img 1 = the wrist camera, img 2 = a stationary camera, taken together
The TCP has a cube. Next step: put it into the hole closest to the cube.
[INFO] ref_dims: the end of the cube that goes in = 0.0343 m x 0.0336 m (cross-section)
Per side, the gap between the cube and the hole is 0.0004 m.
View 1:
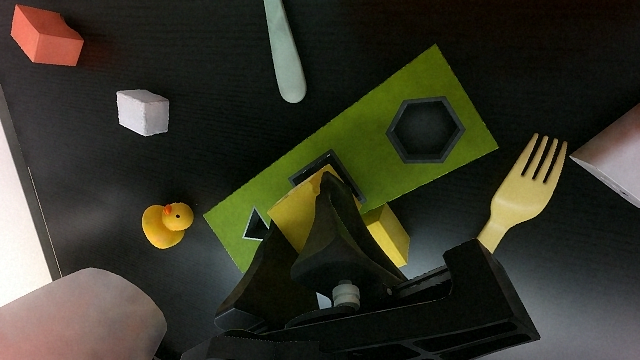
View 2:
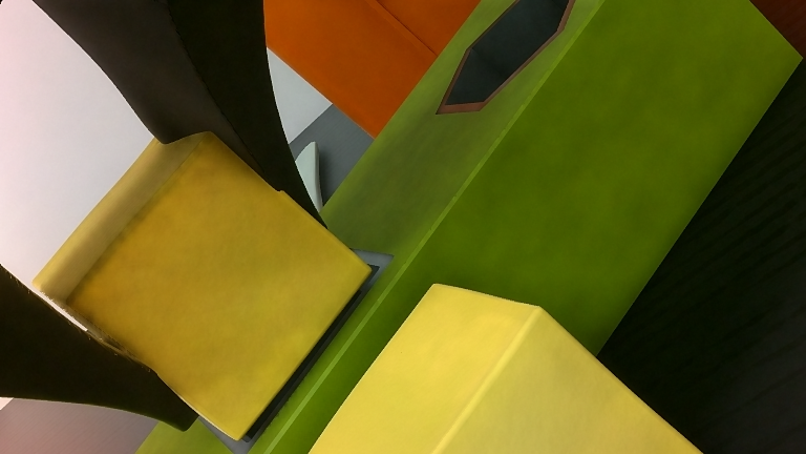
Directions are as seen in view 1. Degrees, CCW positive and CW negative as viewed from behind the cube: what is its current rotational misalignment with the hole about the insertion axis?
2°
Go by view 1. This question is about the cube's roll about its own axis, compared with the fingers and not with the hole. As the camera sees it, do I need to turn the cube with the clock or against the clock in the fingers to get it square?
against
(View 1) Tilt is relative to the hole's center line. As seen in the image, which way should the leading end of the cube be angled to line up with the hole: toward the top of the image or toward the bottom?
bottom
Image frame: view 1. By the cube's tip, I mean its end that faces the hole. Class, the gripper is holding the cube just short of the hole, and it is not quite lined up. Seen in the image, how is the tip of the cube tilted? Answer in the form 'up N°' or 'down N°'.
up 2°
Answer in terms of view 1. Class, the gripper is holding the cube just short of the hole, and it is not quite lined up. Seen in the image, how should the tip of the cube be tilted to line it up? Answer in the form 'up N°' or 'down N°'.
down 2°
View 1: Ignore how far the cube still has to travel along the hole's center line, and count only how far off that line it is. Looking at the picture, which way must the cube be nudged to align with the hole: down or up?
Up
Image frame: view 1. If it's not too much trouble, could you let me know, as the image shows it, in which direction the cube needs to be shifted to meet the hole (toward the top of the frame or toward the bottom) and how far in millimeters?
Toward the top of the frame, 4 mm
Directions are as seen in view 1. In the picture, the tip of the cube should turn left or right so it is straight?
right
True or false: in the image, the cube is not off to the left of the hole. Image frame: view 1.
True
